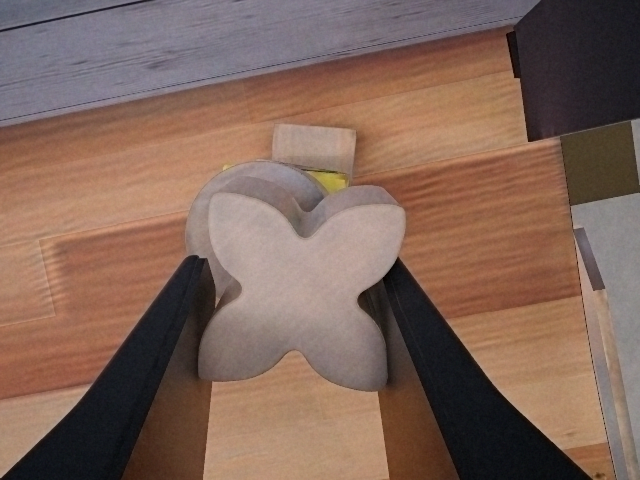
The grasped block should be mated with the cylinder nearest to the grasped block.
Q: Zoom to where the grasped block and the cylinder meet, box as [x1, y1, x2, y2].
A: [90, 30, 470, 410]
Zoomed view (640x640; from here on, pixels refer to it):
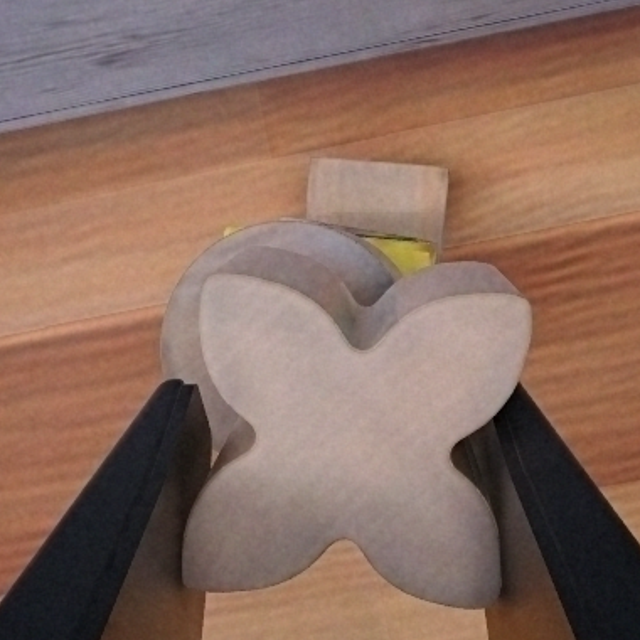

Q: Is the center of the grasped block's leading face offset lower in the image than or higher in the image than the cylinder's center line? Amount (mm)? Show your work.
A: Leading end at [358, 382], cylinder at [286, 349]
Gap along the axis ≈ 19.3 mm
Pushed straight on, it lands at [370, 363]
Its miss has a component of 13.8 px down in the image
Scale that way ≈ 9.12 px/mm
Offset = 13.8 / 9.12 = 1.5 mm
Answer: 1.5 mm lower

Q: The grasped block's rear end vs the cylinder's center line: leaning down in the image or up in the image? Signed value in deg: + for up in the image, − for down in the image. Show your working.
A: Leading end at [358, 382]
20 mm back along its center line: [354, 432]
If it were straight, that would be at [340, 409]
The difference has a component of 23.1 px down in the image
At about 12.95 px/mm, that's 23.1 / 12.95 = 1.8 mm
Its rear end leans asin(1.8 / 20) = 5° that way, so its leading end points up in the image
Answer: -5

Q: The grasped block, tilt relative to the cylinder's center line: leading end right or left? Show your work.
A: Leading end at [358, 382]
20 mm back along its center line: [354, 432]
If it were straight, that would be at [340, 409]
The difference has a component of 13.9 px right
At about 13.02 px/mm, that's 13.9 / 13.02 = 1.1 mm
Its rear end leans asin(1.1 / 20) = 3° that way, so its leading end points left
Answer: left

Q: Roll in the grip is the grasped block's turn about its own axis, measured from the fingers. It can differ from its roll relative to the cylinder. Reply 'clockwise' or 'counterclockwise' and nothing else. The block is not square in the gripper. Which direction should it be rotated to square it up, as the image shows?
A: counterclockwise

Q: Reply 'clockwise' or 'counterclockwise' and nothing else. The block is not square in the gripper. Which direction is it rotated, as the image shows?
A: clockwise
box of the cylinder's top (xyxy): [158, 219, 414, 476]
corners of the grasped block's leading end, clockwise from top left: [233, 243], [501, 263], [478, 515], [219, 497]
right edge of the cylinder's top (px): [416, 349]
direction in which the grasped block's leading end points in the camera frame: [-0.01, -0.17, 0.99]
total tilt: 6°
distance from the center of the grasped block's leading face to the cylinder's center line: 9.4 mm
